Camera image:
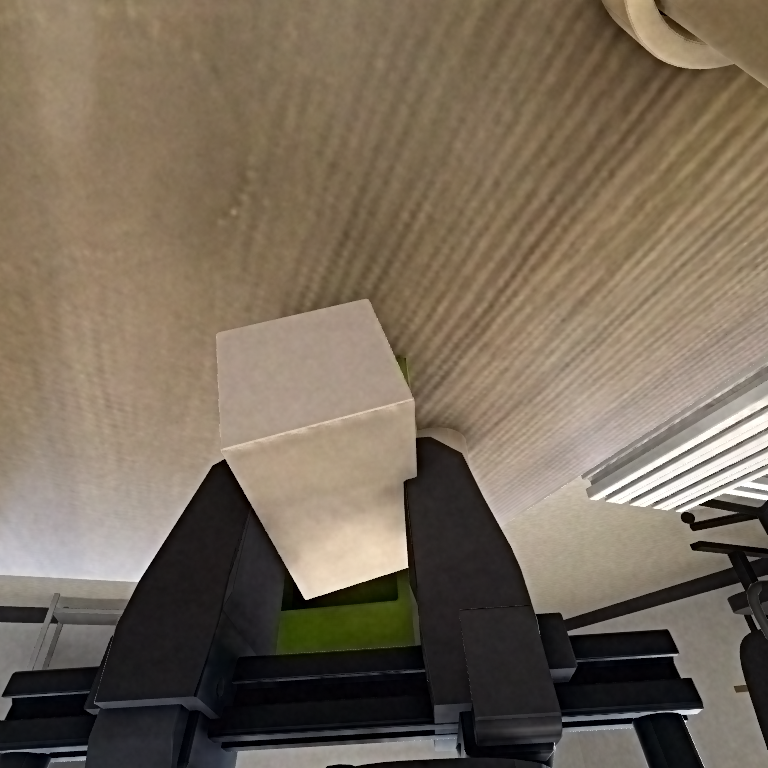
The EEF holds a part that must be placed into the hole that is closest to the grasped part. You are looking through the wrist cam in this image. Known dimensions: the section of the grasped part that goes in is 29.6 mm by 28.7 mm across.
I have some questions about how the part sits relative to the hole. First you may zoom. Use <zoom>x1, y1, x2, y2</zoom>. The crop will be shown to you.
<zoom>100, 340, 480, 720</zoom>
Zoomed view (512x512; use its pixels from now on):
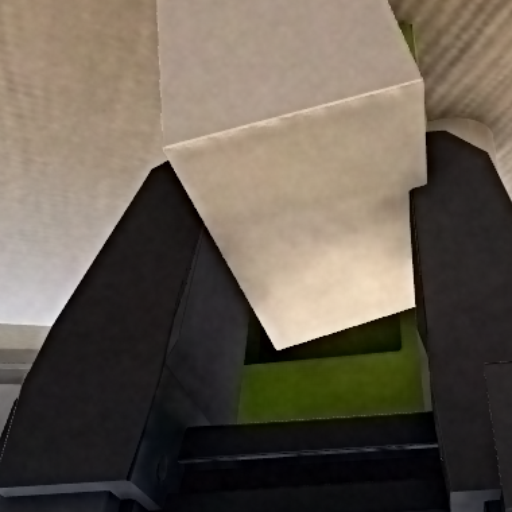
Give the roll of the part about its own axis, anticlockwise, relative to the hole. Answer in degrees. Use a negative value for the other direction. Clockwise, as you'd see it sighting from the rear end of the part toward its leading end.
14
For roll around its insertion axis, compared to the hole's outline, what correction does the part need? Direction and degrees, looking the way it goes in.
Clockwise 14°
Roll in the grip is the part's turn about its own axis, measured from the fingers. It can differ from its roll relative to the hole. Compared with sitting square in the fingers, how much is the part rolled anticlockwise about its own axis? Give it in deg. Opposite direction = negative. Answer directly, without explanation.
14
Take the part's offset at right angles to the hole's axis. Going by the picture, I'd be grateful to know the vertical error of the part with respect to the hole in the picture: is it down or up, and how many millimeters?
Up, 1.6 mm
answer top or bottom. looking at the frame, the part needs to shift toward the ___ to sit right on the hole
bottom
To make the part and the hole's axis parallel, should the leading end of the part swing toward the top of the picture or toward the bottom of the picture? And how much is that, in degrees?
Up, 7°
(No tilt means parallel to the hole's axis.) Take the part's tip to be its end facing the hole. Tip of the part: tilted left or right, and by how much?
Left by 5°
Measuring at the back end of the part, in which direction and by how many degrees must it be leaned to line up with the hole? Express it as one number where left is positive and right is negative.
+5°
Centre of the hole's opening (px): [318, 274]
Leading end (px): [338, 258]
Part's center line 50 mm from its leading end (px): [294, 95]
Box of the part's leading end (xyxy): [255, 179, 432, 353]
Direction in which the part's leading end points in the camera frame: [0.07, 0.69, 0.72]
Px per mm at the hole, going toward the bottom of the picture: 4.9
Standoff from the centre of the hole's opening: 4.4 mm
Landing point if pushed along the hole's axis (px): [343, 265]
